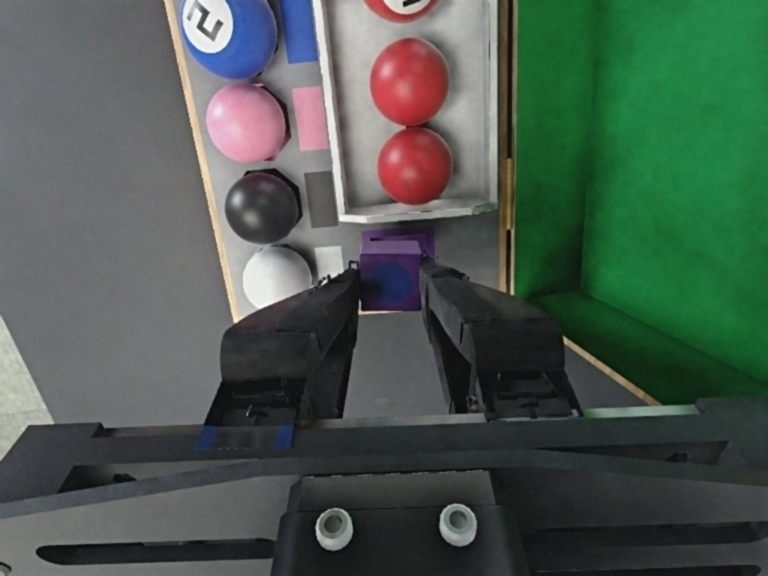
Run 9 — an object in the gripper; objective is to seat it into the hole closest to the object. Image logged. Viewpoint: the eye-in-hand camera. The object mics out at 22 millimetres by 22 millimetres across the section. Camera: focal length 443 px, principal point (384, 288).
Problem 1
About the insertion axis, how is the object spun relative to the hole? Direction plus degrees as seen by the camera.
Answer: CW 3.3°
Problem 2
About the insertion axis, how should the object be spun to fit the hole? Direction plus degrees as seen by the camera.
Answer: CCW 3.3°
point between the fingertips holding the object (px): (390, 266)
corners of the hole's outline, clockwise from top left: (369, 237), (426, 234), (428, 287), (374, 290)
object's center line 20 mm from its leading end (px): (390, 281)
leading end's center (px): (390, 267)
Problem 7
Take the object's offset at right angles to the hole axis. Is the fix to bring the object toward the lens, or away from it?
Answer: Away from the lens, 4.4 mm.
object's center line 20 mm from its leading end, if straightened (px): (389, 282)
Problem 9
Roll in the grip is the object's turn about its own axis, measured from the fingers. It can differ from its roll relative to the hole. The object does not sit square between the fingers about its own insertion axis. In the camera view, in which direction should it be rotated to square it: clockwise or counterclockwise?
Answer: Counterclockwise
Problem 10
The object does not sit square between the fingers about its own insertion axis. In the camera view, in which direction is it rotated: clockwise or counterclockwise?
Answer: Clockwise
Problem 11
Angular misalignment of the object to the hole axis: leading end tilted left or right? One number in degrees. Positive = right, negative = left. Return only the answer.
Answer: -1.1
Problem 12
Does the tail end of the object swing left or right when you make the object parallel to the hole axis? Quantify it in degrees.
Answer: left, 1.1°
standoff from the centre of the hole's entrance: 21.2 mm
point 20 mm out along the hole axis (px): (400, 276)
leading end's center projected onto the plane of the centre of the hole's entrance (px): (390, 253)
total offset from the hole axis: 6.0 mm
